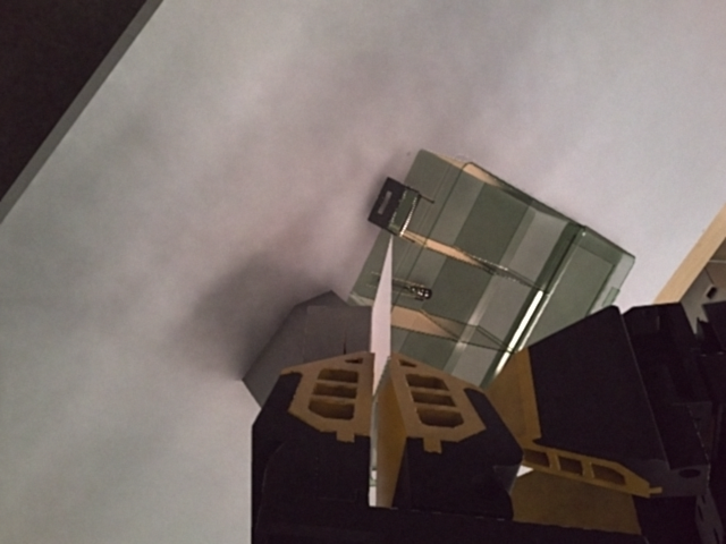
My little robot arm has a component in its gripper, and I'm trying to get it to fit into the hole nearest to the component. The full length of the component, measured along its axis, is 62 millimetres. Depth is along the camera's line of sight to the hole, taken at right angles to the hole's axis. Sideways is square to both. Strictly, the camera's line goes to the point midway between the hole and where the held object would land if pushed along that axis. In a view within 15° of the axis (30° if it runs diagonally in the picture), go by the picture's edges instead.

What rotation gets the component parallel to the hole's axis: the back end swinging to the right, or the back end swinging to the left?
Left

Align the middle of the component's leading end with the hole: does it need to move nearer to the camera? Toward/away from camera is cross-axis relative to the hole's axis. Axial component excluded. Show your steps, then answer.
Leading end at (371, 359), hole at (345, 369)
Gap along the axis ≈ 30.4 mm
Pushed straight in, it lands at (380, 385)
Its miss has a component of 27.0 px nearer to the camera
Scale that way ≈ 2.17 px/mm
Offset = 27.0 / 2.17 = 12.4 mm
So: No

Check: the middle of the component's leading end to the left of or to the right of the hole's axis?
Right

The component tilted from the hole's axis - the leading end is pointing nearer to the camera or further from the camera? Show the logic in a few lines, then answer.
Leading end at (371, 359)
50 mm back along its center line: (387, 307)
If it were straight, that would be at (352, 300)
The difference has a component of 17.6 px nearer to the camera
At about 2.89 px/mm, that's 17.6 / 2.89 = 6.1 mm
Its back end leans asin(6.1 / 50) = 7° that way, so its leading end points further from the camera
So: Further
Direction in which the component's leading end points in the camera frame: [-0.08, 0.45, 0.89]
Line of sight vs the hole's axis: 22 degrees
